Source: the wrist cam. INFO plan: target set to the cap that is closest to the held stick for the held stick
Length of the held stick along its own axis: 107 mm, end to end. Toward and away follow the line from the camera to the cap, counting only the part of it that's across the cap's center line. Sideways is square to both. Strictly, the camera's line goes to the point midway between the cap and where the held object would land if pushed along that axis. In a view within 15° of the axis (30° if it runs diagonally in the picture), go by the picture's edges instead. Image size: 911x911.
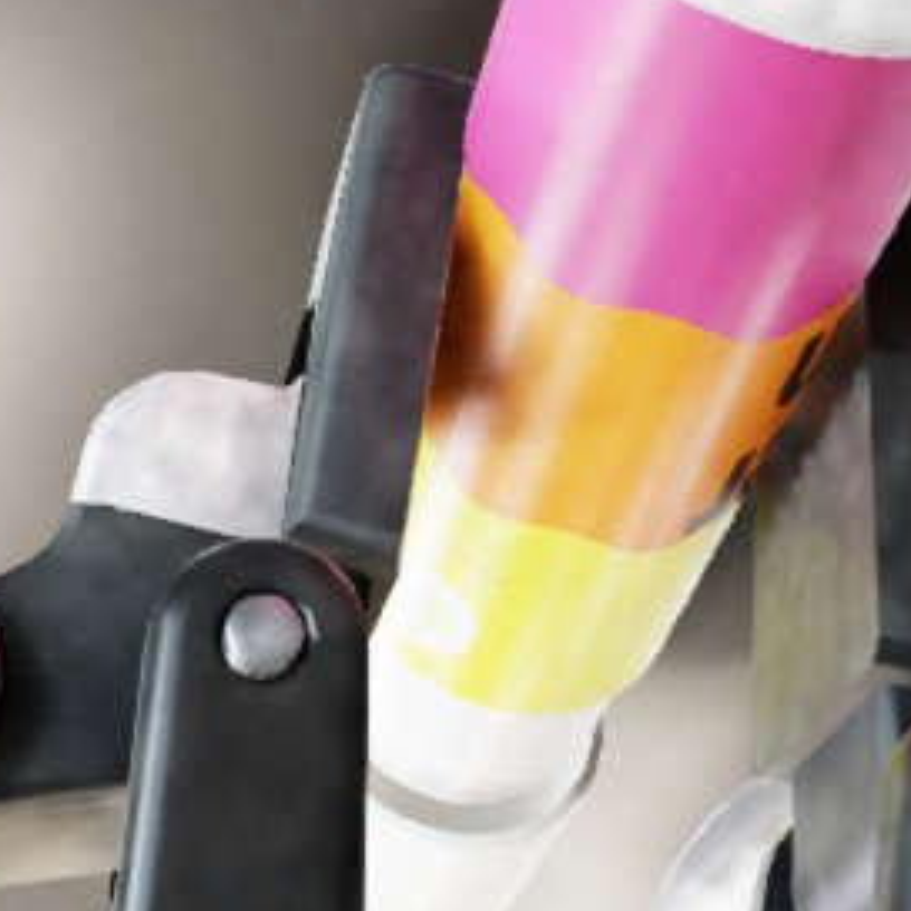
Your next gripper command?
It's lined up and straight, so guide it straight in.
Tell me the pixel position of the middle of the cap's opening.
(452, 687)
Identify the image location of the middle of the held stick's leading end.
(453, 683)
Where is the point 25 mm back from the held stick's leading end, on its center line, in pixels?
(520, 526)
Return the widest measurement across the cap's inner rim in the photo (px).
304
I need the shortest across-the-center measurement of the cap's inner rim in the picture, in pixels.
256
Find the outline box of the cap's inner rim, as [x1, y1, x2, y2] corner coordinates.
[306, 558, 595, 834]
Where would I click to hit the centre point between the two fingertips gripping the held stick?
(630, 205)
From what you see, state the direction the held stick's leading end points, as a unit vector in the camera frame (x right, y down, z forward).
[-0.20, 0.76, 0.62]
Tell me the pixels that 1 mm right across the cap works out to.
10.8
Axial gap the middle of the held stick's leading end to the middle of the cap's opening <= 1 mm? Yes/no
Yes
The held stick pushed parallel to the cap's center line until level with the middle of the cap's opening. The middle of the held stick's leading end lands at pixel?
(452, 687)
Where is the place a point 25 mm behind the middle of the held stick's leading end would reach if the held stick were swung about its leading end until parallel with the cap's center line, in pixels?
(528, 530)
